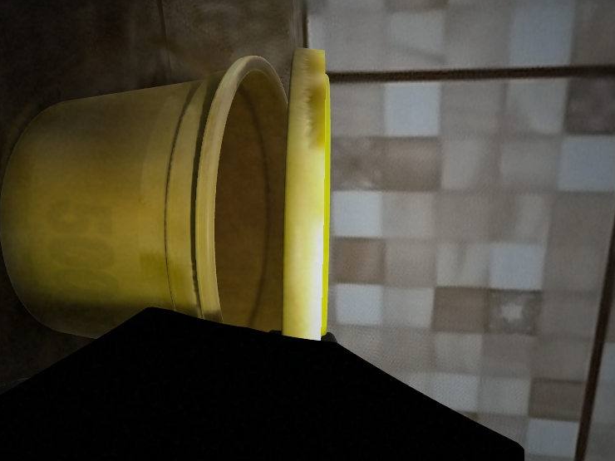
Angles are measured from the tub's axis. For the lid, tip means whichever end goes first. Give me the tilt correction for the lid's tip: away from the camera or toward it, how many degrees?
Away from the camera, 11°

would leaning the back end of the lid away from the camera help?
no

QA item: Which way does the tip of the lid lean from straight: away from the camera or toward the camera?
The tip leans 11° toward the camera.

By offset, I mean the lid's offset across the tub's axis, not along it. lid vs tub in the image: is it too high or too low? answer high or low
low

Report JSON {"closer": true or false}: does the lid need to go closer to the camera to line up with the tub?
{"closer": false}
